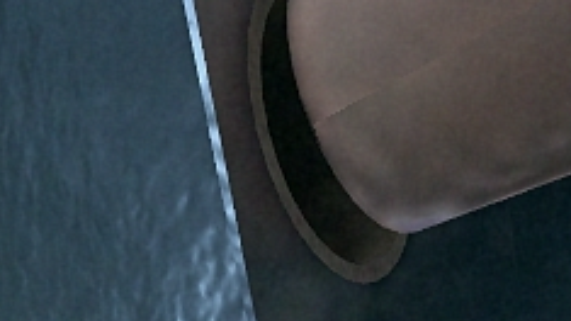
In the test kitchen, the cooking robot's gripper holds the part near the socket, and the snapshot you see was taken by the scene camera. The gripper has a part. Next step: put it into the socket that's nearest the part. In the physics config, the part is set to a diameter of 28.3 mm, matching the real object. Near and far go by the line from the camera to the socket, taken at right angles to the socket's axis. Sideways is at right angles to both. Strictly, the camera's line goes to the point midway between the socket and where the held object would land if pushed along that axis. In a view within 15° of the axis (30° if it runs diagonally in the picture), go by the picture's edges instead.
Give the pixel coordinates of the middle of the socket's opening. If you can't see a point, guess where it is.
(343, 129)
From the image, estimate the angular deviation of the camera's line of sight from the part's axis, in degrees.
67.6 degrees
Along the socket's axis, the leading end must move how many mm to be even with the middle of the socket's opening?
4 mm
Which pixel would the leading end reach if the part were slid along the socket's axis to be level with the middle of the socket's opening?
(334, 113)
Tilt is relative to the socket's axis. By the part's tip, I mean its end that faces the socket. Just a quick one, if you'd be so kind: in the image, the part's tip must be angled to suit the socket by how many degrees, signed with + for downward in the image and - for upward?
-4.7°
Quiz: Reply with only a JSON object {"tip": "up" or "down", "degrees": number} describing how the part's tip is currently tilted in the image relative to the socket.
{"tip": "down", "degrees": 4.7}
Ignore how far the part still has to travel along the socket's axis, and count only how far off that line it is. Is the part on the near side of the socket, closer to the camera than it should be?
Yes
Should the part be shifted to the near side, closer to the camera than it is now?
No
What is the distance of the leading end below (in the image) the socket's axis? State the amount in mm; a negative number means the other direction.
-2
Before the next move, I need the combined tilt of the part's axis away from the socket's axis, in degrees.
5.0 degrees
